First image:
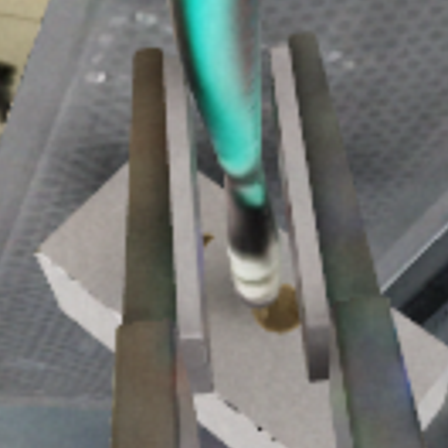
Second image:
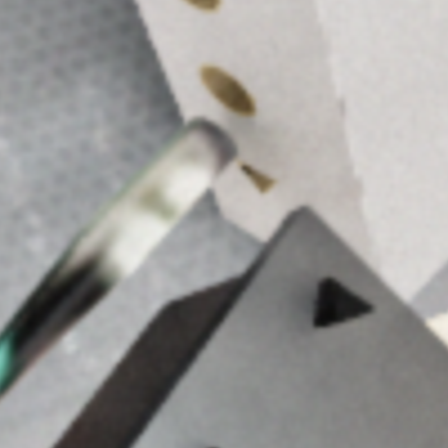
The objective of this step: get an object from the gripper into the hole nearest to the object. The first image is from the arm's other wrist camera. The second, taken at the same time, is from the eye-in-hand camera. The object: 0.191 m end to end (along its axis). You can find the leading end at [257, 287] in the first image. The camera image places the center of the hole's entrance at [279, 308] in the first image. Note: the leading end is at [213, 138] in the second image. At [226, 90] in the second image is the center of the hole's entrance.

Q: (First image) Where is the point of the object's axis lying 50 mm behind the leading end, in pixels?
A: [255, 204]
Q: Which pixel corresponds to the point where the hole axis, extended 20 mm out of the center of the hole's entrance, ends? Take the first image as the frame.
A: [277, 270]
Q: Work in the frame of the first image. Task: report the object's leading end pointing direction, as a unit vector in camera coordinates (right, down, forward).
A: [-0.01, 0.42, 0.91]
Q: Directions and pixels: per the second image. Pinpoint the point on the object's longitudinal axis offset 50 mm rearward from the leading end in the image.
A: [31, 322]
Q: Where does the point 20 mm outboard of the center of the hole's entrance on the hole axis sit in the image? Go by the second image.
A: [153, 163]
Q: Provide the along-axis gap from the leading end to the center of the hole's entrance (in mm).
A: 8 mm
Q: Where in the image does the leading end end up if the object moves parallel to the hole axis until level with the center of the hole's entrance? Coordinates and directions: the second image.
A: [240, 111]
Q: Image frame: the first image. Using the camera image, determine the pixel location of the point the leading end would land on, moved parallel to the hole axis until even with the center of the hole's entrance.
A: [258, 301]
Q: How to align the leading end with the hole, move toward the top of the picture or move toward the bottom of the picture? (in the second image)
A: Up
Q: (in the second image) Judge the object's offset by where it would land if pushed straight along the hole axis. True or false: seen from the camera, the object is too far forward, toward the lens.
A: False
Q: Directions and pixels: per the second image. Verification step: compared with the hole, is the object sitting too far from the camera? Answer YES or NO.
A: YES
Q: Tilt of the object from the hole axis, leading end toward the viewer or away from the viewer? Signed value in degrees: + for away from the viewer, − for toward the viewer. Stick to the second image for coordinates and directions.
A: +8
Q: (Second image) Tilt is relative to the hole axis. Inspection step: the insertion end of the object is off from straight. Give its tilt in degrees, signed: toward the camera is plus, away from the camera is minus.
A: -8°
